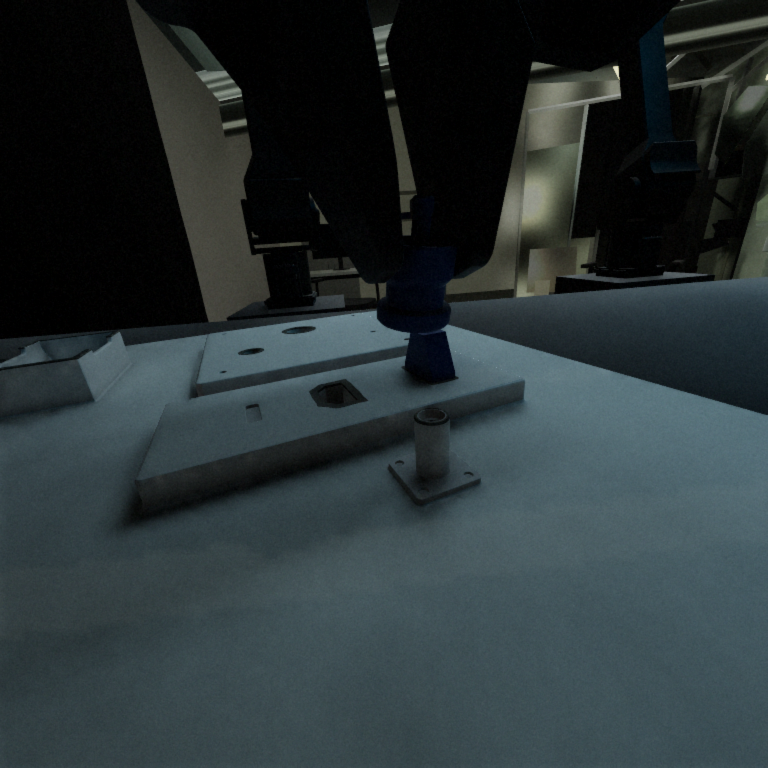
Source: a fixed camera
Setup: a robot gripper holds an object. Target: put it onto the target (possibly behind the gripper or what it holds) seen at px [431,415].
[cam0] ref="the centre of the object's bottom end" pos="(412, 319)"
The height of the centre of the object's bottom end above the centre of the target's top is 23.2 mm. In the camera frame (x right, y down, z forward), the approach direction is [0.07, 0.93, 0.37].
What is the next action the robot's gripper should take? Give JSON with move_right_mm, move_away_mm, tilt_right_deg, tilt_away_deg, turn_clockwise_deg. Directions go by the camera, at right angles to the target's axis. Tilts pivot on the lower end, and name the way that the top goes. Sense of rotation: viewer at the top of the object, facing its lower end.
{"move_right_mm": 3.5, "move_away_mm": 3.4, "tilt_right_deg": -7, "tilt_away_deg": 9, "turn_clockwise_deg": 0}
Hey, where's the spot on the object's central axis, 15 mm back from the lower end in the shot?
(419, 239)
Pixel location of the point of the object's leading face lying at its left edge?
(376, 317)
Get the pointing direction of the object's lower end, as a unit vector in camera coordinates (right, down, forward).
[-0.04, 0.85, 0.52]
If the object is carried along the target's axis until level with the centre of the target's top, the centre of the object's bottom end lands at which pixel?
(416, 422)
